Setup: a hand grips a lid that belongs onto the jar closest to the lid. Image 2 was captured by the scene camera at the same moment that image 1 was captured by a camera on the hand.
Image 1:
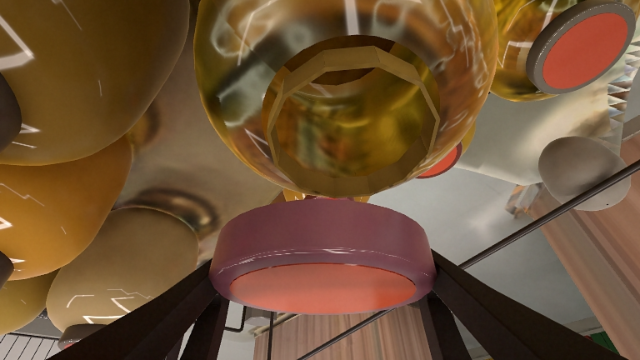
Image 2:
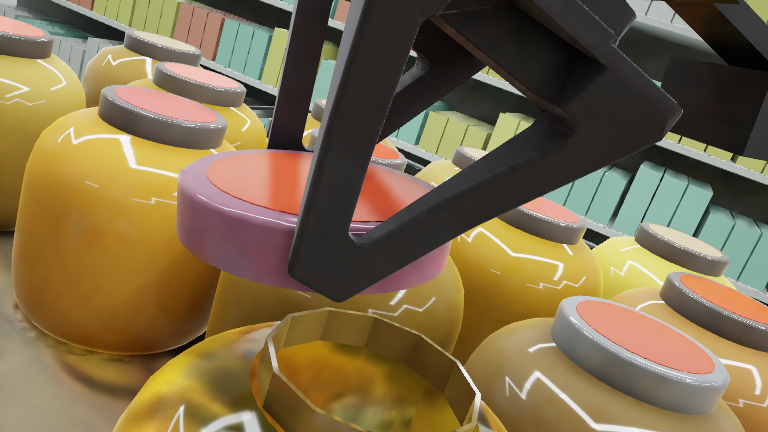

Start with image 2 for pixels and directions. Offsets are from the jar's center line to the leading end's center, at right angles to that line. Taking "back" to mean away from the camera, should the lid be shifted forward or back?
forward
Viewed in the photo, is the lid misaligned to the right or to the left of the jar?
Left
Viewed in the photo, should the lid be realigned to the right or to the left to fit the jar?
Right
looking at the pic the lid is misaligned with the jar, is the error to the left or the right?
to the left
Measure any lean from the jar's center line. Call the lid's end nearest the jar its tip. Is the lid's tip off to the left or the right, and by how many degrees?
The right, 9°
